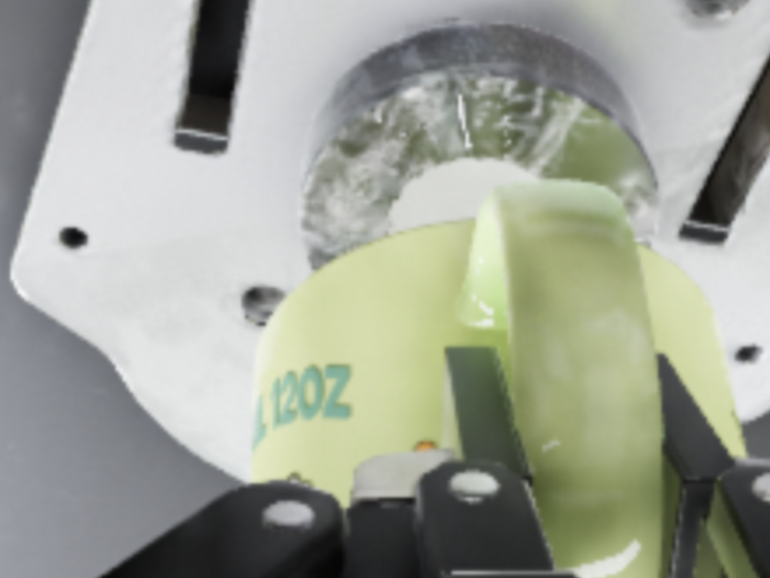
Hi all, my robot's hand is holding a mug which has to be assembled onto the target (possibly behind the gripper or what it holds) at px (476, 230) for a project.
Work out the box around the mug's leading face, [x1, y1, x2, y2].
[256, 212, 719, 490]

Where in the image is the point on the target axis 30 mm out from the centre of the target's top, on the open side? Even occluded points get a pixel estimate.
(484, 334)

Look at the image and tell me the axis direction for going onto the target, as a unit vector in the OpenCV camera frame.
[0.03, -0.69, 0.73]

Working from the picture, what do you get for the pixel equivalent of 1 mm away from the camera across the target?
3.9

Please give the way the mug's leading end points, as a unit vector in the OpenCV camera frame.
[0.01, -0.78, 0.63]

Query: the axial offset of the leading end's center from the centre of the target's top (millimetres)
31.0

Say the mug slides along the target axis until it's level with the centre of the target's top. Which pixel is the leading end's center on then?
(476, 261)

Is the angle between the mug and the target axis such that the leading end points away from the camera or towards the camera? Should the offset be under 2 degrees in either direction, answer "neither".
towards

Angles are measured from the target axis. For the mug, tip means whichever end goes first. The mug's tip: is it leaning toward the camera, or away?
toward

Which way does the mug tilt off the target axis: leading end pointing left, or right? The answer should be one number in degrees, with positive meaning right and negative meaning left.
0

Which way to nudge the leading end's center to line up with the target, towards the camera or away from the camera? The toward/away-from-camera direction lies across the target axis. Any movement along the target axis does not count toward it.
towards
